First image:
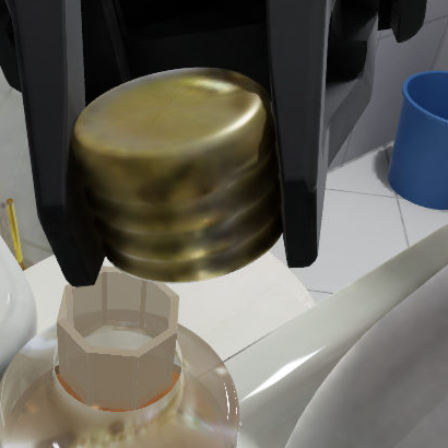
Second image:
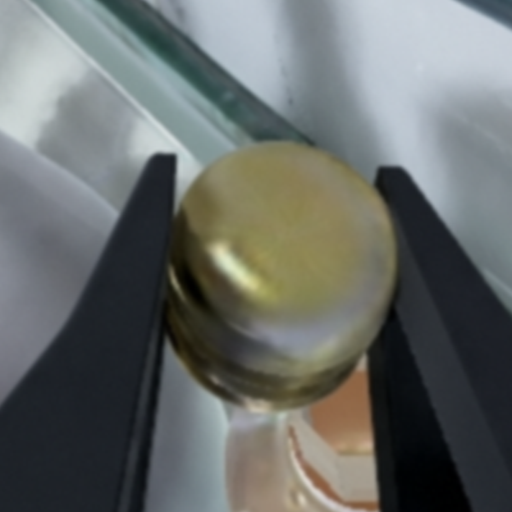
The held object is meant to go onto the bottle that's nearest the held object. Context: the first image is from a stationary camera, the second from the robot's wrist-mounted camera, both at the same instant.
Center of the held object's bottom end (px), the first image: (192, 222)
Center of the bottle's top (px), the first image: (119, 308)
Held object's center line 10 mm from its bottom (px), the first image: (179, 160)
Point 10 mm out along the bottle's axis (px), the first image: (121, 264)
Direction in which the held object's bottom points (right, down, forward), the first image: [0.20, 0.79, 0.58]
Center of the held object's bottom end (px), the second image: (266, 300)
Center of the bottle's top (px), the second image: (361, 388)
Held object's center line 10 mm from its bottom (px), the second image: (277, 266)
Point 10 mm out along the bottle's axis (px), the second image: (356, 357)
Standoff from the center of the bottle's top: 21.8 mm
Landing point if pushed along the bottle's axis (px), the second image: (287, 372)
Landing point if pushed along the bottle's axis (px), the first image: (179, 325)

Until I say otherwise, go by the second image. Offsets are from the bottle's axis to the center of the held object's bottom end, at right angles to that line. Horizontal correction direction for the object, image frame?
right

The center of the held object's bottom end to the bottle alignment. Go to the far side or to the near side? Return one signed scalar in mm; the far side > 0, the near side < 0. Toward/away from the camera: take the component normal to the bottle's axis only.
-4.4

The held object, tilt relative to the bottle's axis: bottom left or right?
Left

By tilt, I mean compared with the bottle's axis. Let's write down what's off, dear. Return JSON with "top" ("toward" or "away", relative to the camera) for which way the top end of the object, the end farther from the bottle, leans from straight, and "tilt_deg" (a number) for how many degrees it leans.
{"top": "toward", "tilt_deg": 6.8}

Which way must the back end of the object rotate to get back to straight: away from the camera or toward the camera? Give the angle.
Away from the camera, 6.8°

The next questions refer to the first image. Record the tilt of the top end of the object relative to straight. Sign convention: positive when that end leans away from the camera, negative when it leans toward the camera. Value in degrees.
4.5°

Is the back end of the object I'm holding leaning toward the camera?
No.

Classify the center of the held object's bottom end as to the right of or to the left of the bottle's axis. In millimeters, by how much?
10.0 mm right

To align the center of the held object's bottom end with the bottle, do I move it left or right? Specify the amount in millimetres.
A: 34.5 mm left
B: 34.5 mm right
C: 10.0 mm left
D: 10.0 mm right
C
